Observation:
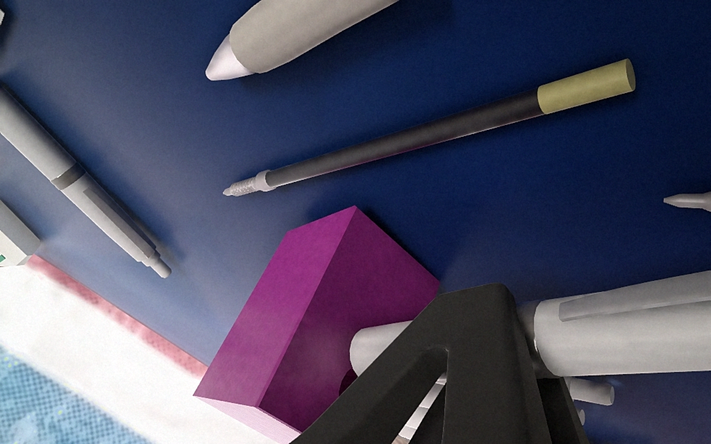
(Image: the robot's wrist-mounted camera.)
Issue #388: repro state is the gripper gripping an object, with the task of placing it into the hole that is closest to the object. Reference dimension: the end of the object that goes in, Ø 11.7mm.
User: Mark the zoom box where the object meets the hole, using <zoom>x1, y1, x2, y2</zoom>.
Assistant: <zoom>260, 194, 510, 444</zoom>
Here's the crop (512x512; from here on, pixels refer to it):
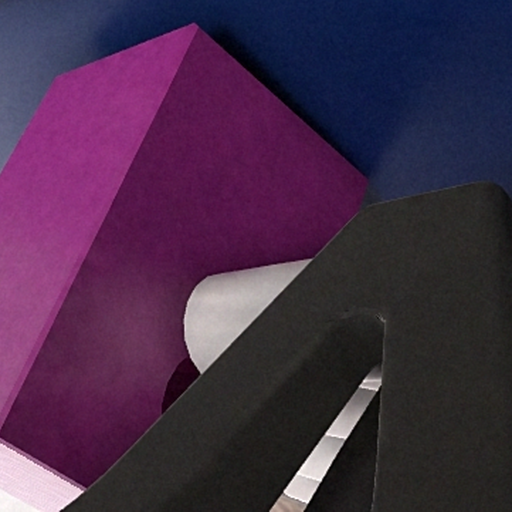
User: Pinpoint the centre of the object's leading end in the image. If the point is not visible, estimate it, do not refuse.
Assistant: (224, 328)
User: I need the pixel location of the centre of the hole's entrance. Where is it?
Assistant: (211, 411)
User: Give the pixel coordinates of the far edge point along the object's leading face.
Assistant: (262, 332)
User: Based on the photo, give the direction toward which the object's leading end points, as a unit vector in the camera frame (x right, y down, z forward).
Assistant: [-0.66, 0.27, 0.70]
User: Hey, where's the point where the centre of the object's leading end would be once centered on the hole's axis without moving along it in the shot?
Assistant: (224, 413)
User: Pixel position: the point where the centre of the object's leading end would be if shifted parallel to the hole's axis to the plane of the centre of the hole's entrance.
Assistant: (211, 328)
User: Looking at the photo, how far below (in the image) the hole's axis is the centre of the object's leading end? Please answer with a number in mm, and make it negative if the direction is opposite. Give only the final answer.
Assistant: -8
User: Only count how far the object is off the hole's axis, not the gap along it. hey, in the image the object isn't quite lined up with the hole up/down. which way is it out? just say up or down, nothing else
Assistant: up
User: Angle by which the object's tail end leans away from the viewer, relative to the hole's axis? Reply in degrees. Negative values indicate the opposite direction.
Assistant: 3
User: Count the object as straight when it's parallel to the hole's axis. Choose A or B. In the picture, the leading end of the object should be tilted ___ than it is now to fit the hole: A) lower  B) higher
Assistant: B
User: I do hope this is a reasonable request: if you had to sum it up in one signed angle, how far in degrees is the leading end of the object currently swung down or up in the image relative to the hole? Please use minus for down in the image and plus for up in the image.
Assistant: -4°
